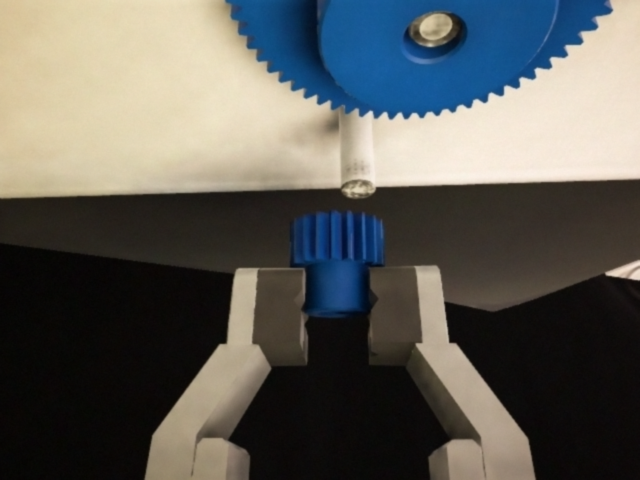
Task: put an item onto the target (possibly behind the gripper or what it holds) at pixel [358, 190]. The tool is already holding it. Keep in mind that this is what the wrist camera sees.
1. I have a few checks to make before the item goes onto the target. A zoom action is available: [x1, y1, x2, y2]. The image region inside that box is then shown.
[250, 160, 430, 340]
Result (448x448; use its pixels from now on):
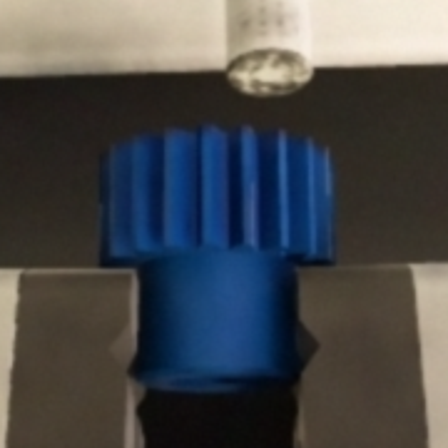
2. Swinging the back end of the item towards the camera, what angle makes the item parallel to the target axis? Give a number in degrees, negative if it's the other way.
+9.0
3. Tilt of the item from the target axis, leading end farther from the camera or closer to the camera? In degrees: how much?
closer, 9.0°
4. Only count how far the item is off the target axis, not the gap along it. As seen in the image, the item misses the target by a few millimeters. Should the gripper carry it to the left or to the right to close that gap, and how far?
To the right, 5.1 mm
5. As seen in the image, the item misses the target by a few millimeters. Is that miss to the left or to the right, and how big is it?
To the left, 5.1 mm
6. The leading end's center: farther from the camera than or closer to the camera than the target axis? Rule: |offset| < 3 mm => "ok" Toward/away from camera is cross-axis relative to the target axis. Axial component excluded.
farther
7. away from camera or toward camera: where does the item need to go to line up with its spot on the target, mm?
toward camera, 8.9 mm
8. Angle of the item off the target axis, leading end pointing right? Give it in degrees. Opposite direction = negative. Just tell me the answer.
+0.9
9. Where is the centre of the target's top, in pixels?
(268, 76)
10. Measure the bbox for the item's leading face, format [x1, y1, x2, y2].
[100, 123, 331, 192]
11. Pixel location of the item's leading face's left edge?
(100, 163)
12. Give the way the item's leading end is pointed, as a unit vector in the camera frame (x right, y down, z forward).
[0.00, -0.96, 0.27]
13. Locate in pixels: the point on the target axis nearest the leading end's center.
(270, 114)
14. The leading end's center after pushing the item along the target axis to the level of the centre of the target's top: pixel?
(214, 126)
